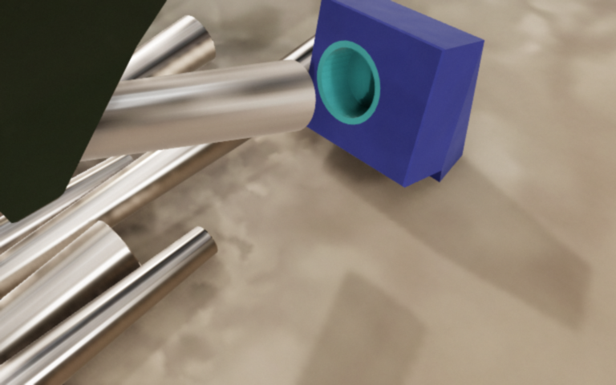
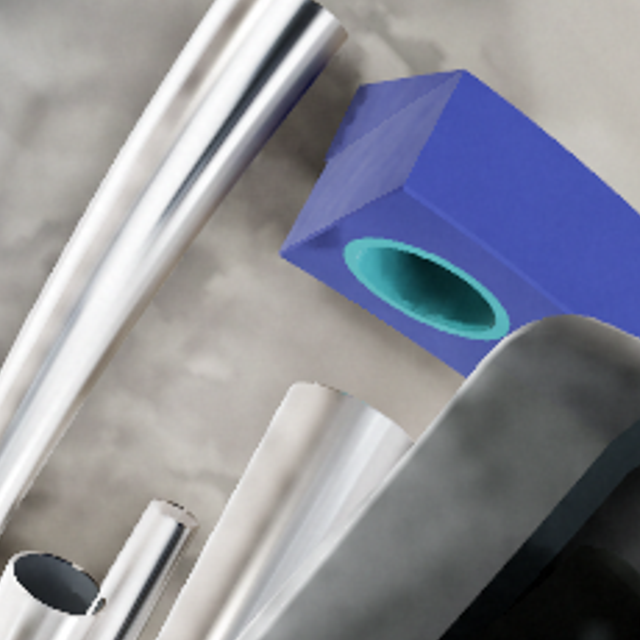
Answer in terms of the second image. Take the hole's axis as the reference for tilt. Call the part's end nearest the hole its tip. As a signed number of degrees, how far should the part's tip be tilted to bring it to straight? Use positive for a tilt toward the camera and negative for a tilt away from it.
+4.6°
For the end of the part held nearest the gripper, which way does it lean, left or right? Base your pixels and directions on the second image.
left
